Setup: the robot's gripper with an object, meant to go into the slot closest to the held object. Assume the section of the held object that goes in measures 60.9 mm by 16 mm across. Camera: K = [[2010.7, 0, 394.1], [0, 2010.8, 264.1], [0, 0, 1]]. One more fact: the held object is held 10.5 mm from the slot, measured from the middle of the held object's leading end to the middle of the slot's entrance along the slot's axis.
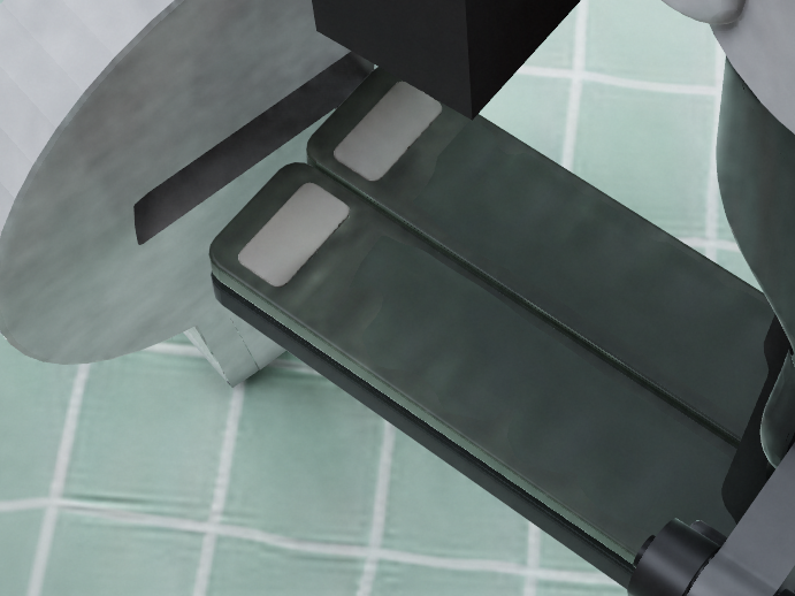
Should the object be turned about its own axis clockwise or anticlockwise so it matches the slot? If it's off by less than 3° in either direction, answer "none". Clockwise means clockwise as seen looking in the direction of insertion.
none
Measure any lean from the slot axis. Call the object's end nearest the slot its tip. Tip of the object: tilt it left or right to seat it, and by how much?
Right by 12.1°
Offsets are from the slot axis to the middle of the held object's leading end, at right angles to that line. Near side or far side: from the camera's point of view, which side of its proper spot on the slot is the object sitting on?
Far side
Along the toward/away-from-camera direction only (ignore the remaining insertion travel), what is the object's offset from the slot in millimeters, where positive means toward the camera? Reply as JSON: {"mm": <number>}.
{"mm": -0.9}
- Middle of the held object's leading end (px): (296, 171)
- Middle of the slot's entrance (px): (257, 140)
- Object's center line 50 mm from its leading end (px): (495, 303)
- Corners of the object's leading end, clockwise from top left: (382, 57), (382, 99), (208, 287), (201, 248)
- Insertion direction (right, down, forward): [-0.65, -0.68, 0.34]
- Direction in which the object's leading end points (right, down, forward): [-0.79, -0.53, 0.30]
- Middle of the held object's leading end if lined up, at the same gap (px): (289, 174)
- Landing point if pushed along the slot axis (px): (263, 136)
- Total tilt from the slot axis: 12.2°
